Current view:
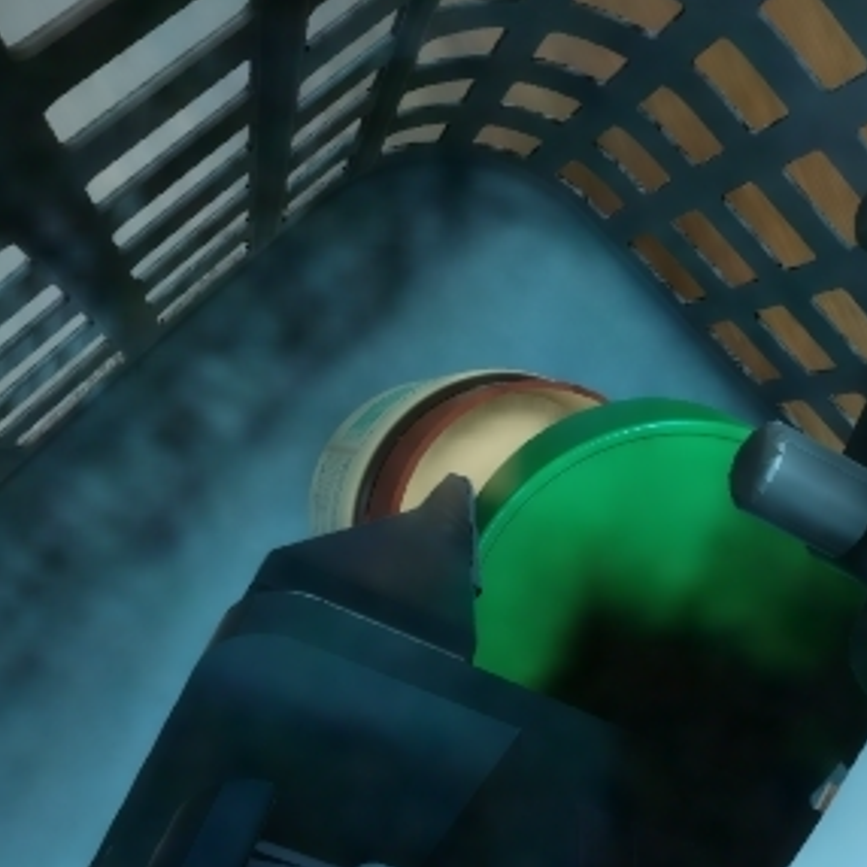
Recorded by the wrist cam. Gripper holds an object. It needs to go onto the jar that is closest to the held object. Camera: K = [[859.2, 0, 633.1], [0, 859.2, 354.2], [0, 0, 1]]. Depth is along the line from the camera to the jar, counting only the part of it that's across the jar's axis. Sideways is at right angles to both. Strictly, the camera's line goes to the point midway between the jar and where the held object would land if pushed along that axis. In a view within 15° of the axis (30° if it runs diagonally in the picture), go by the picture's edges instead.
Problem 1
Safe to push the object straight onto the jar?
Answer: Not yet. Swing the object's rear end 13.8 deg up in the image and 12.3 deg farther from the camera, pivoting on its leading end. Shift the object 4.5 mm up in the image and 9.3 mm closer to the camera. Then push it straight on.
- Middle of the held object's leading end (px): [646, 595]
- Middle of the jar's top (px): [542, 533]
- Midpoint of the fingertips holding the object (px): [615, 578]
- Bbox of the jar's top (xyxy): [387, 380, 674, 693]
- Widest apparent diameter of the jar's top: 317 px
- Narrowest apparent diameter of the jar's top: 281 px
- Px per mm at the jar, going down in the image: 5.3
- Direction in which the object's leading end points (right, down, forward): [-0.20, -0.07, 0.98]
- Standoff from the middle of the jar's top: 28.4 mm
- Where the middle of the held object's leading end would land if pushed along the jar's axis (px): [576, 569]
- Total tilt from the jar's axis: 18.4 deg
